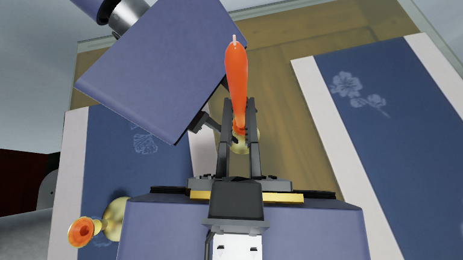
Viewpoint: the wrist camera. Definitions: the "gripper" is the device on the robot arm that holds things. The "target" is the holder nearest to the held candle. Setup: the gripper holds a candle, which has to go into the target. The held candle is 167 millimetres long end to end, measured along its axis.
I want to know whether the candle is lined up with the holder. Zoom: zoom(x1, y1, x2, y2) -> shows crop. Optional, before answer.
zoom(190, 70, 290, 170)
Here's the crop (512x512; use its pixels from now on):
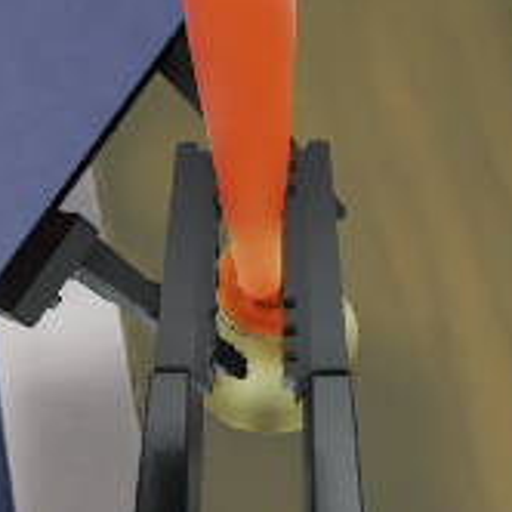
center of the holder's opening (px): (270, 282)
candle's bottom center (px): (259, 278)
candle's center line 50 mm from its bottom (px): (256, 237)
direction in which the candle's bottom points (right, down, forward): [0.07, 0.14, 0.99]
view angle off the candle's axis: 10°
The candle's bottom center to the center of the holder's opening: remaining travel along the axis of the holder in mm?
Hard to tell at this size: about 6 to 29 mm. A closer look would settle it.
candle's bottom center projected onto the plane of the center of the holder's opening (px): (259, 288)
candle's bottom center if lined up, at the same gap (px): (271, 272)
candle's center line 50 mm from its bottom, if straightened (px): (259, 202)
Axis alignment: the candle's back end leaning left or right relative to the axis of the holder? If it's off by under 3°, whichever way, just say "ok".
ok
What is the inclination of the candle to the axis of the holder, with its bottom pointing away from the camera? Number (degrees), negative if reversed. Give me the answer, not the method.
9
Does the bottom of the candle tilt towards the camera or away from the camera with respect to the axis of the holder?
away
